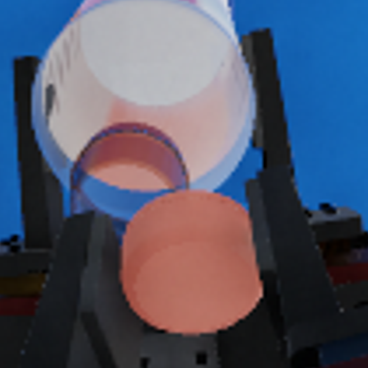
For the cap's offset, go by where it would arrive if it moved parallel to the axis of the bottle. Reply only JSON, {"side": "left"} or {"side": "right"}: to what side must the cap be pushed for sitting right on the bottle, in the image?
{"side": "left"}
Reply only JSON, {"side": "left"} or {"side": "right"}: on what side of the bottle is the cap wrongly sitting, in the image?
{"side": "right"}
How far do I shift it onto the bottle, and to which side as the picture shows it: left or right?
14.8 mm to the left
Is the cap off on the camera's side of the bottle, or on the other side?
the other side
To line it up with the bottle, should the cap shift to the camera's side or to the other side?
the camera's side
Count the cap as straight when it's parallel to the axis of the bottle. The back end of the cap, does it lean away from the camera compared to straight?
Yes
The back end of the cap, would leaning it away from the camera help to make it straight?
No
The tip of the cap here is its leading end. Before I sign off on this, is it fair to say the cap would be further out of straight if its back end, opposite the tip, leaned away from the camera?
Yes
